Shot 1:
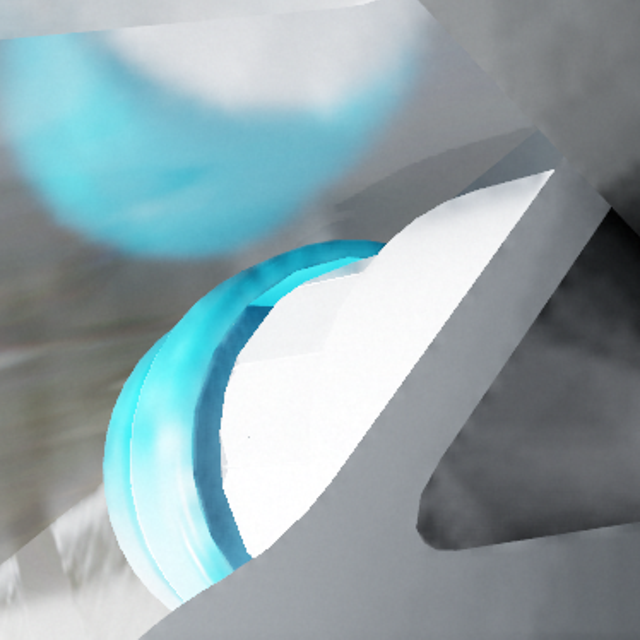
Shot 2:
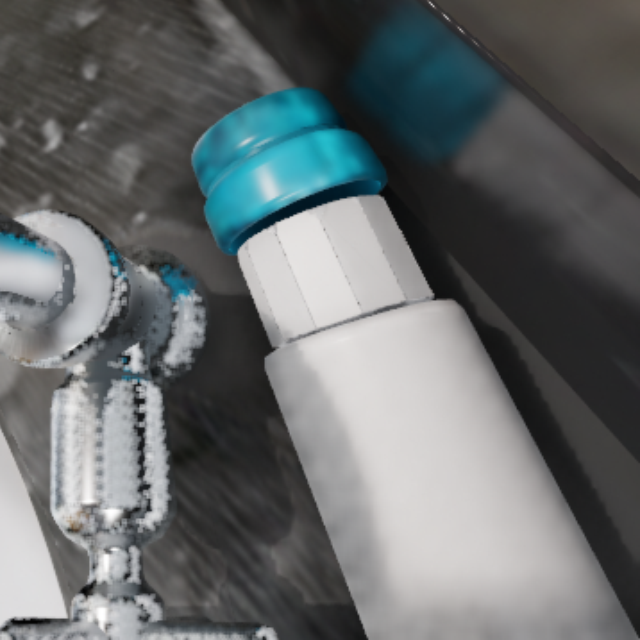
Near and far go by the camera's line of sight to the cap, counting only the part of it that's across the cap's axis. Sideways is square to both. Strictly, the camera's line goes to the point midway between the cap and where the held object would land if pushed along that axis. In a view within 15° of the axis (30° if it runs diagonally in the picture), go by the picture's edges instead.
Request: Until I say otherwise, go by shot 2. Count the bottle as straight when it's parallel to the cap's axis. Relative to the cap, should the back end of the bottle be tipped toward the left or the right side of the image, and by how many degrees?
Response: Toward the right side, 3.3 degrees
